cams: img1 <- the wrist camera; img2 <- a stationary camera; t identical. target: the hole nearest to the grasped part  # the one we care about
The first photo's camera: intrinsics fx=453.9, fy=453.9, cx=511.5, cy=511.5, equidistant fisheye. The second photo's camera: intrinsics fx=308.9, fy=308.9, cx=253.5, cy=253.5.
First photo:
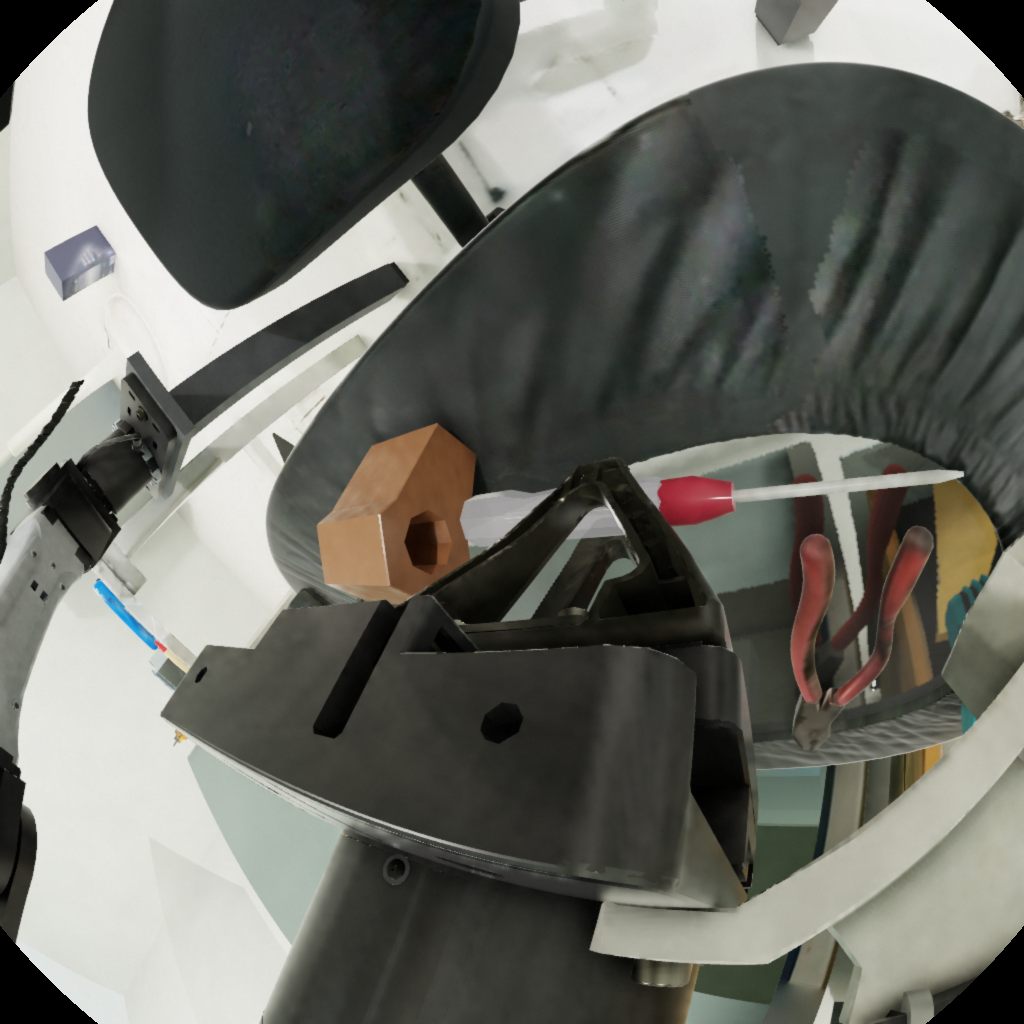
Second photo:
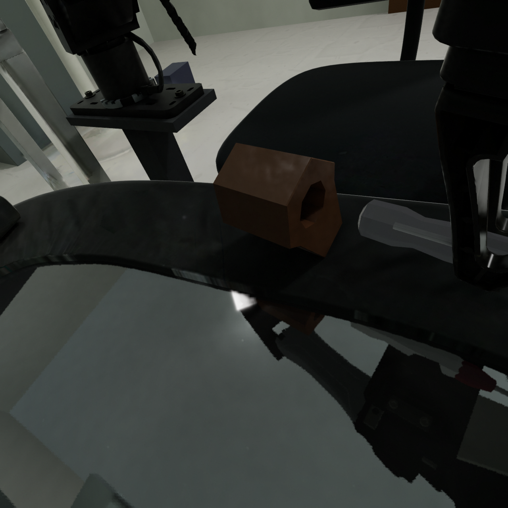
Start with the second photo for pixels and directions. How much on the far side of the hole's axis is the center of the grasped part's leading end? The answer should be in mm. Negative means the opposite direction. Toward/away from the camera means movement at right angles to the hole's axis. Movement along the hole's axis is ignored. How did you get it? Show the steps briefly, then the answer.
The second photo: leading end at (363, 216), hole at (313, 205)
The first photo: leading end at (472, 521), hole at (429, 542)
Let g be the gap along the axis, d the offset away from the second photo's camera, and s the offset downward in the second photo
s ≈ -1.3 mm
In the second photo it looks 22.8 mm out along the axis: 0.9 g + 0.43 d = 22.8
In the first photo it looks -5.6 mm across the axis (down is positive): -1.0 d + 0.08 s = -5.6
Solving: g = 22.7 mm, d = 5.5 mm
Final answer: 5.5

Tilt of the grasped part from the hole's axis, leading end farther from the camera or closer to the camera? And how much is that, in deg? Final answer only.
farther, 1°

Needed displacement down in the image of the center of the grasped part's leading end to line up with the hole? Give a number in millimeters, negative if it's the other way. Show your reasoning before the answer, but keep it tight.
Leading end at (363, 216), hole at (313, 205)
Gap along the axis ≈ 22.7 mm
Pushed straight in, it lands at (318, 203)
Its miss has a component of 2.8 px up in the image
Scale that way ≈ 2.11 px/mm
Offset = 2.8 / 2.11 = 1.3 mm
Final answer: 1.3
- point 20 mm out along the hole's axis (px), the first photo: (470, 538)
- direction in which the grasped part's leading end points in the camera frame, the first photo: [-0.80, 0.08, 0.59]
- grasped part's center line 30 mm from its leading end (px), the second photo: (434, 237)
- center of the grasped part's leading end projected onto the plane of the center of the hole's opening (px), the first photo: (426, 526)
